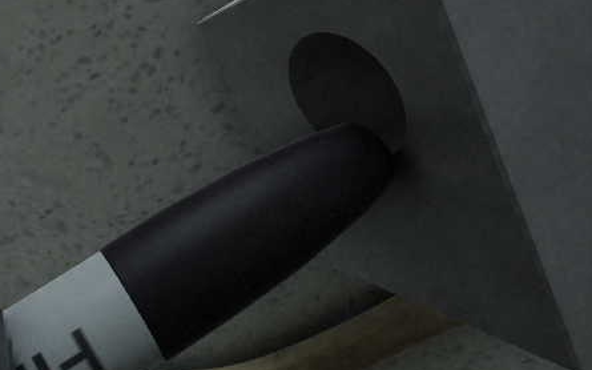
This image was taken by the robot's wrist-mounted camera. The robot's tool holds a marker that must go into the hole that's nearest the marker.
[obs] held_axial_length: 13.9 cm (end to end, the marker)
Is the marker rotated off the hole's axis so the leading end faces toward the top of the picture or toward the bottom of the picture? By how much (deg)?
Down, 1 degree
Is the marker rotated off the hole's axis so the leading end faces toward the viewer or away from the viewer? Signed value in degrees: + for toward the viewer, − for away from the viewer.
1
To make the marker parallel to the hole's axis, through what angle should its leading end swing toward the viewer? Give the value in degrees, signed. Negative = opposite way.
-1
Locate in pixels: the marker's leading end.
[365, 153]
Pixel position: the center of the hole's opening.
[340, 98]
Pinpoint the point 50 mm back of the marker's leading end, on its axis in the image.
[138, 299]
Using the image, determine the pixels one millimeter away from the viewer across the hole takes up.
3.7
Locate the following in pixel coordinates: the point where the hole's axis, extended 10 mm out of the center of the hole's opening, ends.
[298, 125]
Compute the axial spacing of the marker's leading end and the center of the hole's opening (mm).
2.3 mm
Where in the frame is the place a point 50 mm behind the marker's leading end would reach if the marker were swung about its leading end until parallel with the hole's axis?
[141, 302]
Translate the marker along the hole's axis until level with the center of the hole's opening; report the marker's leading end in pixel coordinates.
[374, 147]
